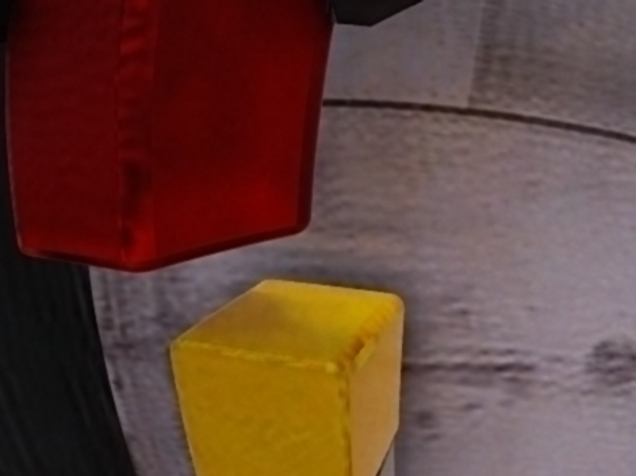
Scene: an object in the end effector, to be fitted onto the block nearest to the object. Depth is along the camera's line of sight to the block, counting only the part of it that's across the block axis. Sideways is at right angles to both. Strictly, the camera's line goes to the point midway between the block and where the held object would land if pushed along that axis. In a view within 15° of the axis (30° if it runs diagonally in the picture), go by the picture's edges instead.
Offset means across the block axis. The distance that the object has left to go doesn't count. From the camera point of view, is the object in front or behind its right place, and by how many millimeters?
In front, 3.6 mm
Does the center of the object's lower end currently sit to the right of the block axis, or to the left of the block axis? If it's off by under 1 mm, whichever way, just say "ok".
left
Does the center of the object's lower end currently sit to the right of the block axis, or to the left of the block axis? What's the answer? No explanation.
left
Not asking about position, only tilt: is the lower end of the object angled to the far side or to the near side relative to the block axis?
far side
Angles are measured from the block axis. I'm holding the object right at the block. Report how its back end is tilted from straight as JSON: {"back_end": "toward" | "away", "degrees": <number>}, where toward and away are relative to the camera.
{"back_end": "toward", "degrees": 7}
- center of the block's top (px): (294, 312)
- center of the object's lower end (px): (172, 213)
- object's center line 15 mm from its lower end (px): (172, 99)
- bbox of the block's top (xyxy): [168, 277, 404, 366]
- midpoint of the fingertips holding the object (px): (164, 17)
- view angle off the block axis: 69°
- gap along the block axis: 17.3 mm
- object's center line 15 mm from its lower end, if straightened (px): (173, 99)
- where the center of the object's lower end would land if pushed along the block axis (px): (182, 334)
